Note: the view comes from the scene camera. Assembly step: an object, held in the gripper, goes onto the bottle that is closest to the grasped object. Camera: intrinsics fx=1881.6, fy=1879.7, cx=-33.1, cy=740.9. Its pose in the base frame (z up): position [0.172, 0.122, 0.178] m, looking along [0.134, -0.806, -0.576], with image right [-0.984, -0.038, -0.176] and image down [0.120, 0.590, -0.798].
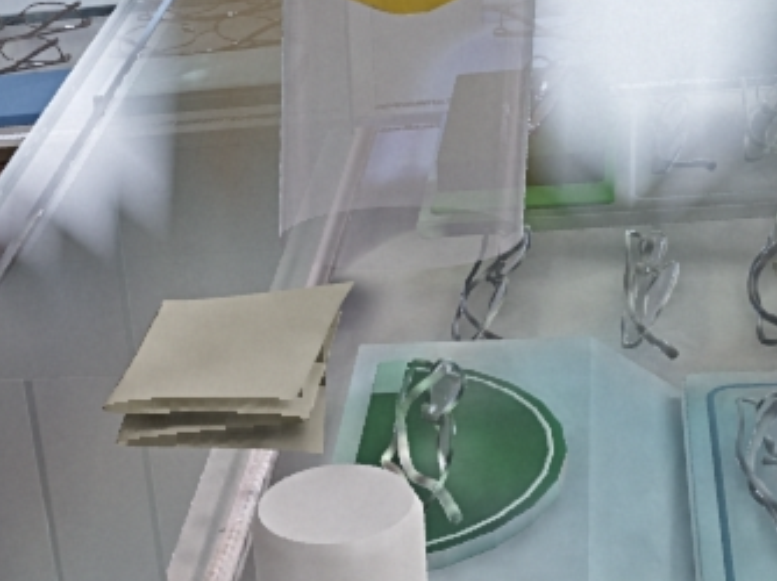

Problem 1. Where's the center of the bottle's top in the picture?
[335, 501]

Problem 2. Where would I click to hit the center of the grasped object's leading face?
[399, 236]

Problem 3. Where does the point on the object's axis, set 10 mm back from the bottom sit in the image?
[404, 86]

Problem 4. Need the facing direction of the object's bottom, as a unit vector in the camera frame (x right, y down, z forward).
[0.08, 0.87, 0.49]

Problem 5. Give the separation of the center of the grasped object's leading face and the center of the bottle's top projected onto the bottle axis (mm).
19 mm

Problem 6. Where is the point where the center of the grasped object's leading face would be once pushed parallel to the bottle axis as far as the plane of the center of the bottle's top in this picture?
[410, 480]

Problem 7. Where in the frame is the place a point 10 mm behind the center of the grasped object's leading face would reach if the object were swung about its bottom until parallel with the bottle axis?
[392, 92]

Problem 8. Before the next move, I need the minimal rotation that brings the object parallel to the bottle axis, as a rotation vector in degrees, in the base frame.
[-6, 6, 0]

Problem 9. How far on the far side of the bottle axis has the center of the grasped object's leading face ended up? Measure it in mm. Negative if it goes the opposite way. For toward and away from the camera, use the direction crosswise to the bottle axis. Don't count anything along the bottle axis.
2

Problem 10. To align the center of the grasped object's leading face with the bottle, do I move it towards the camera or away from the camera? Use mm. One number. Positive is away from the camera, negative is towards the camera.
-2

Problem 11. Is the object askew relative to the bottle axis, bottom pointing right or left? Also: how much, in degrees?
Left, 5°

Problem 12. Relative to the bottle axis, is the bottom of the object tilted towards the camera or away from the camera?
Towards

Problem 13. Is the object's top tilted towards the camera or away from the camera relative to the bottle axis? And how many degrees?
Away, 7°

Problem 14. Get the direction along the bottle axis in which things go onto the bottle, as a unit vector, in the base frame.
[0.00, 0.00, -1.00]

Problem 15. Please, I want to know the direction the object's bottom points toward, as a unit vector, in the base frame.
[0.10, 0.11, -0.99]

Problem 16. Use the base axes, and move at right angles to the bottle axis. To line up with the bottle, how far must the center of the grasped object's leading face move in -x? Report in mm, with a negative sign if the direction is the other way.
-6
